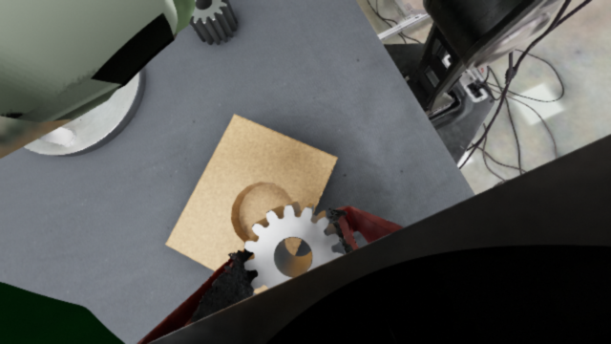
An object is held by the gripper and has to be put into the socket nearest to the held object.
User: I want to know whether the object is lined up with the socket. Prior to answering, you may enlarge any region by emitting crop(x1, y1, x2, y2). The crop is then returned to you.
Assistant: crop(210, 110, 440, 340)
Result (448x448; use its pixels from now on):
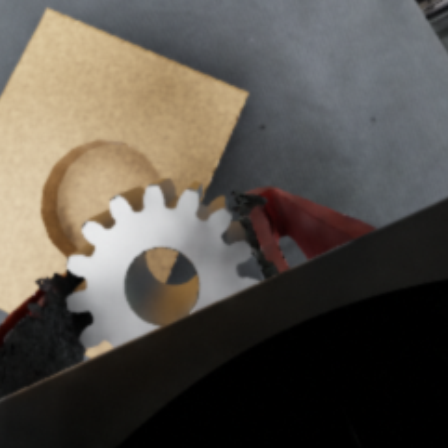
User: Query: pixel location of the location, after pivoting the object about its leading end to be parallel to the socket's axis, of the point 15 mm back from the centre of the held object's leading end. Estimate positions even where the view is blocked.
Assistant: (168, 266)
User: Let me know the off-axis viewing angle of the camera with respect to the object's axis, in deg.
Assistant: 15
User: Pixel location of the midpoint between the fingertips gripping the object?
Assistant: (170, 254)
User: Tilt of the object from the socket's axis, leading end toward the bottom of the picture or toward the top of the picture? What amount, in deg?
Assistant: 4° up
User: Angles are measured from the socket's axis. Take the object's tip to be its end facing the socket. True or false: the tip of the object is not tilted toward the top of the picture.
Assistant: False
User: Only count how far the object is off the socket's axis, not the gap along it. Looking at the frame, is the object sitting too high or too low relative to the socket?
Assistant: Too low
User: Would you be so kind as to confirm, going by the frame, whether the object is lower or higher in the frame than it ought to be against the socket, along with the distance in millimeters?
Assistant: Lower, 13 mm
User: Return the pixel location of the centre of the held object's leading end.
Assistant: (174, 255)
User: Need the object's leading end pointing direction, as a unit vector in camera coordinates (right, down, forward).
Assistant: [0.07, 0.09, 0.99]
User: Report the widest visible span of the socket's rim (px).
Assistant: 129
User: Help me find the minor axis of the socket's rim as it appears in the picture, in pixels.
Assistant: 122
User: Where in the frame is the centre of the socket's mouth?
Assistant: (102, 202)
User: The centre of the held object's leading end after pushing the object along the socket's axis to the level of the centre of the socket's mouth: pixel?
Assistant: (182, 239)
